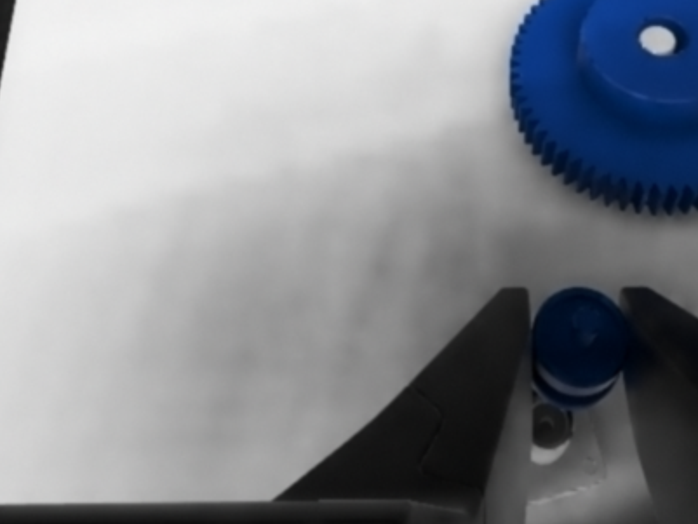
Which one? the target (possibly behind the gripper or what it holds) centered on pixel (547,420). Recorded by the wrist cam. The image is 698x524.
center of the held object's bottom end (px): (571, 360)
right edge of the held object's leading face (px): (618, 360)
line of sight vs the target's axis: 10°
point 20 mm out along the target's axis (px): (556, 392)
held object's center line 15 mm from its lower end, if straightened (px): (580, 332)
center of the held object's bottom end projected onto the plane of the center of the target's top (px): (570, 363)
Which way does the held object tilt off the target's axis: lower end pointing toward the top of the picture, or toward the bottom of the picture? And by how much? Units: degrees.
1° up
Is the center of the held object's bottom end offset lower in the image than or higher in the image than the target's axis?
higher
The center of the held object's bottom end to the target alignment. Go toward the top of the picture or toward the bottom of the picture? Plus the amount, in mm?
8.3 mm down
